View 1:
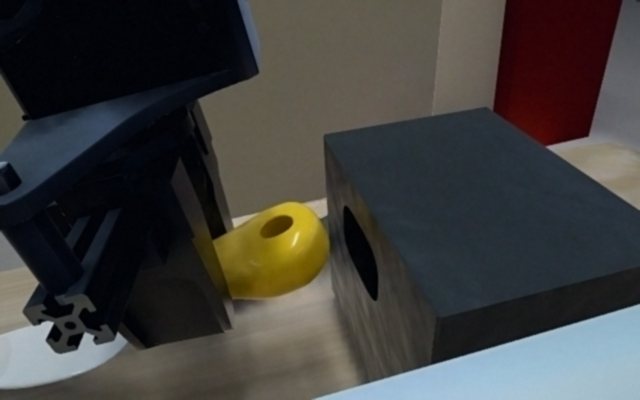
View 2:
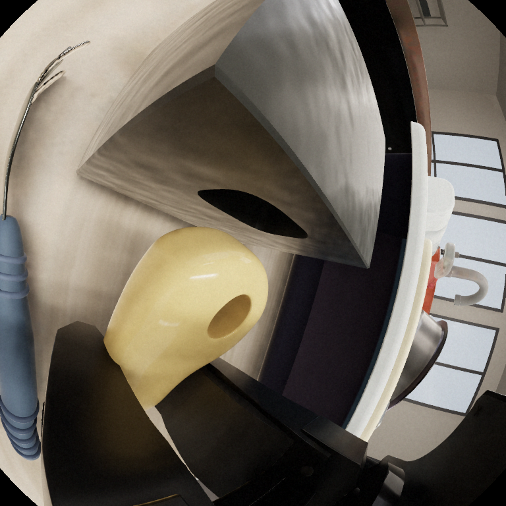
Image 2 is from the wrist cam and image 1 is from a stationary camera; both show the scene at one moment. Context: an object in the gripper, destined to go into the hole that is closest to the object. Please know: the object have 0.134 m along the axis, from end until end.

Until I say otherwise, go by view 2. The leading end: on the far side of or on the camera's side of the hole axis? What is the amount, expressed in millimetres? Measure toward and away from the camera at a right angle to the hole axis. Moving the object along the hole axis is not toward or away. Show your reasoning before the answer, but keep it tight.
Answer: View 2: leading end at x=241, y=242, hole at x=257, y=217
View 1: leading end at x=325, y=230, hole at x=359, y=251
Let g be the gap along the axis, d the offset away from view 2's camera, and s the offset to the right in view 2
s ≈ -1.8 mm
In view 2 it looks 5.3 mm out along the axis: 0.97 g + 0.24 d = 5.3
In view 1 it looks -7.7 mm across the axis (down is positive): 0.99 d - 0.14 s = -7.7
Solving: g = 7.5 mm, d = -8.0 mm
=> Camera's side, 8.0 mm
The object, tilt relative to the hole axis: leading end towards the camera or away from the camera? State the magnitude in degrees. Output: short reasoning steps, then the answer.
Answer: If it were straight, the object would be seen about 83° from end-on
It's seen about 90° from end-on
Its back end leans 90 - 83 = 7° away from the camera, so its leading end points towards the camera
=> Towards, 7°
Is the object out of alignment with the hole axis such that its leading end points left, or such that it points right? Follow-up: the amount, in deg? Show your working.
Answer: Leading end at x=241, y=242
30 mm back along its center line: x=157, y=357
If it were straight, that would be at x=199, y=387
The difference has a component of 50.0 px left
At about 4.85 px/mm, that's 50.0 / 4.85 = 10.3 mm
Its back end leans asin(10.3 / 30) = 20° that way, so its leading end points right
=> Right, 20°
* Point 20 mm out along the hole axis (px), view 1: x=287, y=267
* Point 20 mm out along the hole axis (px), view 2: x=232, y=304
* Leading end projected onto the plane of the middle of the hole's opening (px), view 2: x=252, y=205
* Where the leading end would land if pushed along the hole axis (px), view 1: x=350, y=224
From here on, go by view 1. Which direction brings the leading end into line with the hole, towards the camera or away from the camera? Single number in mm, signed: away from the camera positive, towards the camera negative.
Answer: -3.1
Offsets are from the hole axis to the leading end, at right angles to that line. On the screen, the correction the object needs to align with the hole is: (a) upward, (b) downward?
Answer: (b) downward
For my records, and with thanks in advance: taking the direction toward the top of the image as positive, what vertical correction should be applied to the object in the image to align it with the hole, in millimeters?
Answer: -7.6 mm
